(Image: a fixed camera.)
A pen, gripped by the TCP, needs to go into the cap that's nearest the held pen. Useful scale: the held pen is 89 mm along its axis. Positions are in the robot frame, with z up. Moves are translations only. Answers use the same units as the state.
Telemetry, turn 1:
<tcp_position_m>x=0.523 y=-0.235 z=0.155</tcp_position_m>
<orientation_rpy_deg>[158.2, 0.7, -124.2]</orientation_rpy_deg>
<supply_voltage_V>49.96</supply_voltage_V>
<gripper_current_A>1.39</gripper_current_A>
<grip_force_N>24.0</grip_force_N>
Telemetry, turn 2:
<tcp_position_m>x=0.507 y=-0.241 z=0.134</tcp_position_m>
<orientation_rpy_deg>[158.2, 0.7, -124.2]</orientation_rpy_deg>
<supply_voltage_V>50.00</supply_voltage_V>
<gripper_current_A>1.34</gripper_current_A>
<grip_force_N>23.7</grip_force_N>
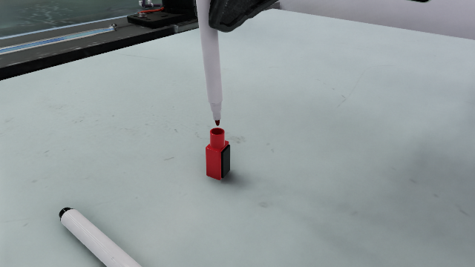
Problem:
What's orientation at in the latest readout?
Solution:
[158.2, 0.7, -124.2]

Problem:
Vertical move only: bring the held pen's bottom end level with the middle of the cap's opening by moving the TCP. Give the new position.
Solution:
x=0.507 y=-0.241 z=0.131

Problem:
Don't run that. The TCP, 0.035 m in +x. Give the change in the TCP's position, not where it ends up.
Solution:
x=0.035 y=0.000 z=0.000
